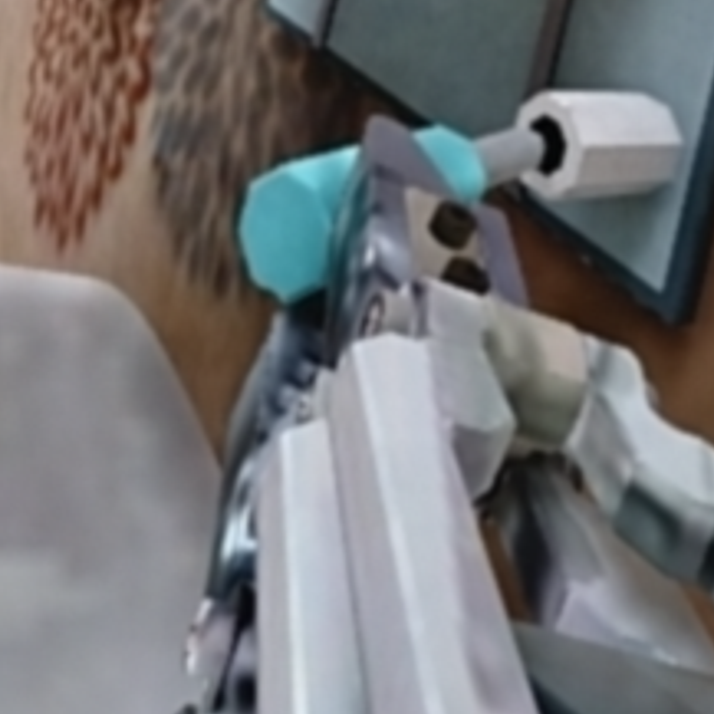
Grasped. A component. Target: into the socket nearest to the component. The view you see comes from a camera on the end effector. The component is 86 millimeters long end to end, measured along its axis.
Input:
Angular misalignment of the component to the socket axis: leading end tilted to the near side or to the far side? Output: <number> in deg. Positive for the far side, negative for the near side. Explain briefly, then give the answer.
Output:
If it were straight, the component would be seen about 46° from end-on
It's seen about 26° from end-on
Its rear end leans 46 - 26 = 20° to the near side, so its leading end points to the far side
Final answer: +20
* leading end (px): x=534, y=145
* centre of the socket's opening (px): x=545, y=144
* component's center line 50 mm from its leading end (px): x=417, y=187
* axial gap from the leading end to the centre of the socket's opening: 5.2 mm
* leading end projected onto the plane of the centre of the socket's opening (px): x=550, y=145
